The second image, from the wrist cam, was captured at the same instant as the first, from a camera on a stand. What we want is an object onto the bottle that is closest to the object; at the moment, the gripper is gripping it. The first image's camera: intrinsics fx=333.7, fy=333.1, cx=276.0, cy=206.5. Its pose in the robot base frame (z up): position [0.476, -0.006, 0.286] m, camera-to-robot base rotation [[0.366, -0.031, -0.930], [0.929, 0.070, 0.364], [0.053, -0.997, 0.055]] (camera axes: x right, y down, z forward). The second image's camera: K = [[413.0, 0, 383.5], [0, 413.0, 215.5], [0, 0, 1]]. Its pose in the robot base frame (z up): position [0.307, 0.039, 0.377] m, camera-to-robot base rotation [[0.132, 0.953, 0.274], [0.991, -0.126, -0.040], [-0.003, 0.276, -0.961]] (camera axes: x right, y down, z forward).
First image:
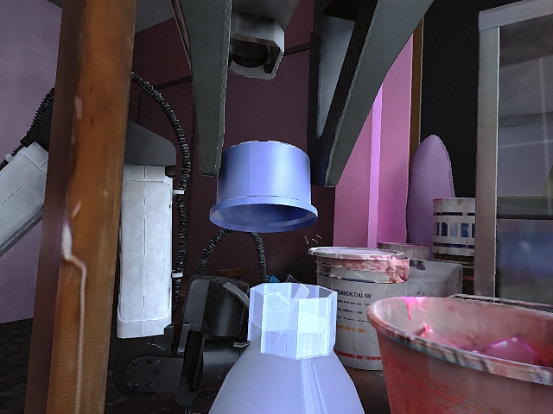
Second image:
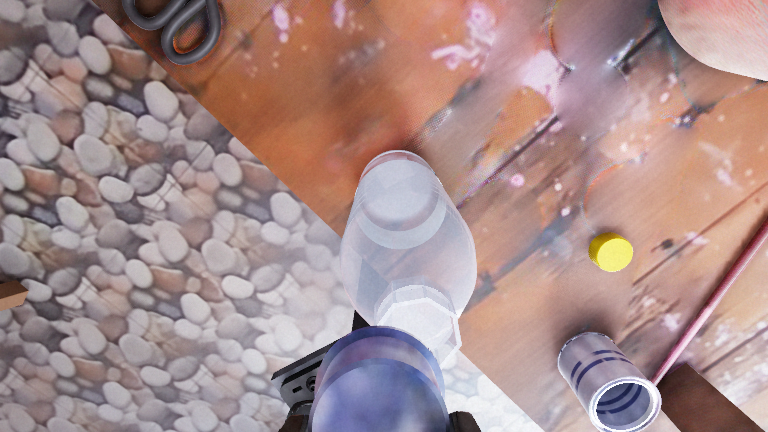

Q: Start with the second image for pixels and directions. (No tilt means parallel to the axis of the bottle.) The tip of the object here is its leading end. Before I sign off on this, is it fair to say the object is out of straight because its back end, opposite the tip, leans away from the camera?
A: No

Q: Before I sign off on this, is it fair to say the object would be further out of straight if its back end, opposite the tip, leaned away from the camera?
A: No

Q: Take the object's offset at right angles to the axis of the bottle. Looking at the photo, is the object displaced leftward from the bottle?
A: Yes

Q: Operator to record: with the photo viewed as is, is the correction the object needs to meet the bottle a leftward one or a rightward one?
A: Rightward

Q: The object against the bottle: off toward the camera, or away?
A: away

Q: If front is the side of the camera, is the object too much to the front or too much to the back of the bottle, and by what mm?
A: Too much to the back, 1 mm.

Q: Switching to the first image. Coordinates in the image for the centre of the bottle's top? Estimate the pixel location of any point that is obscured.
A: [294, 290]

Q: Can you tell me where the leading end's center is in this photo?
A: [263, 220]

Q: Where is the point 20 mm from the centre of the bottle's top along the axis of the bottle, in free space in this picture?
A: [297, 227]

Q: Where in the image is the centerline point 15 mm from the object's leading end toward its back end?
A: [264, 175]

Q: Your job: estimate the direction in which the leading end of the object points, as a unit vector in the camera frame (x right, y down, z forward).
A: [0.01, 0.95, -0.30]

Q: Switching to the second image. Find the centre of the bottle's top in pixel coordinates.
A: [418, 337]

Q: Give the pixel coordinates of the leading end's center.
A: [379, 389]

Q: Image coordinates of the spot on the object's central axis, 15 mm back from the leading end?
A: [379, 418]

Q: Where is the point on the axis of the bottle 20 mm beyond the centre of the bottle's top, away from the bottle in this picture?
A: [423, 380]

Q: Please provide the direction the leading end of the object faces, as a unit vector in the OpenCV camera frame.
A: [0.00, -0.02, 1.00]

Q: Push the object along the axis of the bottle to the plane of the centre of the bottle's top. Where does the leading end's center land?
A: [380, 341]

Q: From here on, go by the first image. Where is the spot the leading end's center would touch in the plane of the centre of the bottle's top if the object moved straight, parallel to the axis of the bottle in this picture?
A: [259, 290]

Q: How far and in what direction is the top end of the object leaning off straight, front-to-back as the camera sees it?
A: 15° away from the camera

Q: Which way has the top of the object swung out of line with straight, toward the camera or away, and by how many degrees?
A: Away from the camera, 15°
